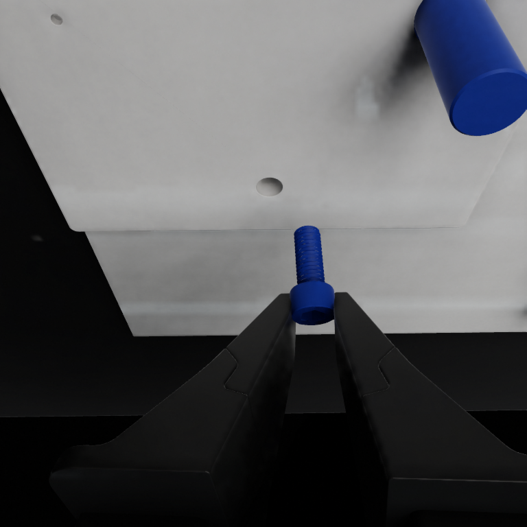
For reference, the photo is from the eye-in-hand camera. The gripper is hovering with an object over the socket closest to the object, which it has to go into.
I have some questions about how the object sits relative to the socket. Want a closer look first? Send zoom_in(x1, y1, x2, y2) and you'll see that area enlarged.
zoom_in(180, 140, 400, 360)
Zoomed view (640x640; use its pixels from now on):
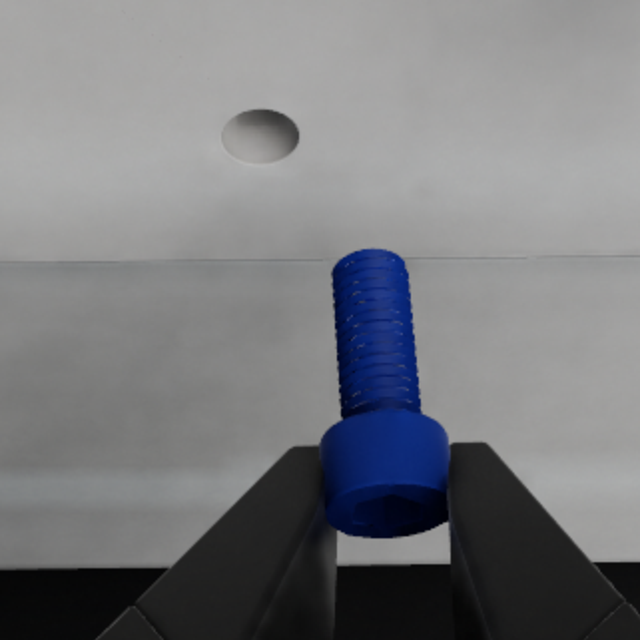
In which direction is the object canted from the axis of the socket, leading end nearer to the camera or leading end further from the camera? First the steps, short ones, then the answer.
If it were straight, the object would be seen about 51° from end-on
It's seen about 55° from end-on
Its tail end leans 55 - 51 = 4° further from the camera, so its leading end points nearer to the camera
So: Nearer
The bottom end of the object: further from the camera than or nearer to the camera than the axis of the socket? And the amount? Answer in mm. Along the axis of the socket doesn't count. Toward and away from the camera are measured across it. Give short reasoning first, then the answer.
Leading end at [369, 271], socket at [260, 138]
Gap along the axis ≈ 23.7 mm
Pushed straight in, it lands at [355, 113]
Its miss has a component of 18.8 px nearer to the camera
Scale that way ≈ 6.14 px/mm
Offset = 18.8 / 6.14 = 3.1 mm
So: Nearer, 3.1 mm
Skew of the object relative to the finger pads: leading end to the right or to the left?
Left
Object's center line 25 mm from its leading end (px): [386, 483]
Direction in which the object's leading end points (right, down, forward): [-0.02, -0.85, 0.52]
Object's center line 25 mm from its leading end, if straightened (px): [387, 473]
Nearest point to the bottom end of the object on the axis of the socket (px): [264, 295]
